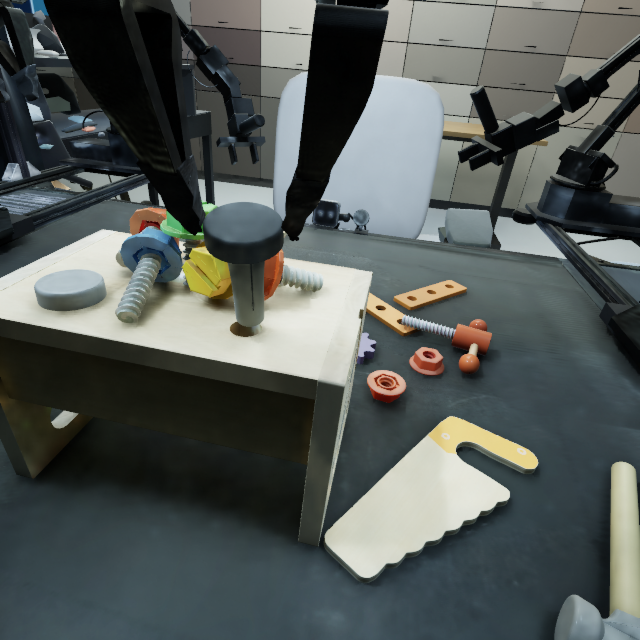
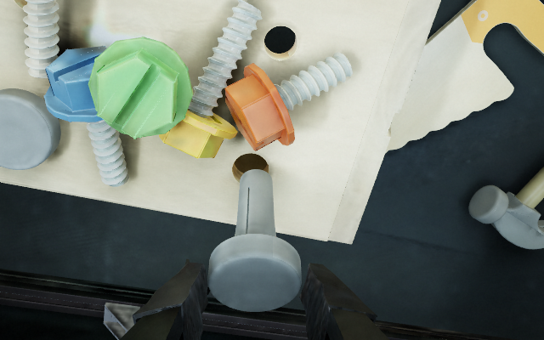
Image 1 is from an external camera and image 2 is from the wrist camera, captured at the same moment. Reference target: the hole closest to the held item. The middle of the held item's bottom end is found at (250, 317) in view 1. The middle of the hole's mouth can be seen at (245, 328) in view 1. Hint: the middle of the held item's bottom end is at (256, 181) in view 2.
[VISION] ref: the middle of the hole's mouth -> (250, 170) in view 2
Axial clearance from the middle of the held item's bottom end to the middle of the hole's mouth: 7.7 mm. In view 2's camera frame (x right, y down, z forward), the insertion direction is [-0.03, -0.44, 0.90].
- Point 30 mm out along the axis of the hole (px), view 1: (244, 274)
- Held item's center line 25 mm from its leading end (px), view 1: (247, 278)
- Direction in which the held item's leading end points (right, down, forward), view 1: [-0.07, 0.71, 0.71]
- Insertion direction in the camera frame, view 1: [-0.08, 0.85, 0.52]
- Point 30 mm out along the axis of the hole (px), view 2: (249, 203)
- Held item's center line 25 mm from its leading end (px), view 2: (255, 223)
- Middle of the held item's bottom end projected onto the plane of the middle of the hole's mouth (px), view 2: (256, 173)
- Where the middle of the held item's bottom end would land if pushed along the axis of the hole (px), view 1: (250, 330)
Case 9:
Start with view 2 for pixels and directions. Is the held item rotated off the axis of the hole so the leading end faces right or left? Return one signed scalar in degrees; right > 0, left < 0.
0
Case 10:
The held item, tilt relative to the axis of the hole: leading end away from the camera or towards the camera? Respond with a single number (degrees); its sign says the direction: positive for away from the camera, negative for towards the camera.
-14
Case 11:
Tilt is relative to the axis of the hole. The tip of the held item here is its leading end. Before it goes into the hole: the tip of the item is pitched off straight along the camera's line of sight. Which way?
Toward the lens
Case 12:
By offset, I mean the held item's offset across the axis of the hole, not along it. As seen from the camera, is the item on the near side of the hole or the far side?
far
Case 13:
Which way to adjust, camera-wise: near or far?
Near.
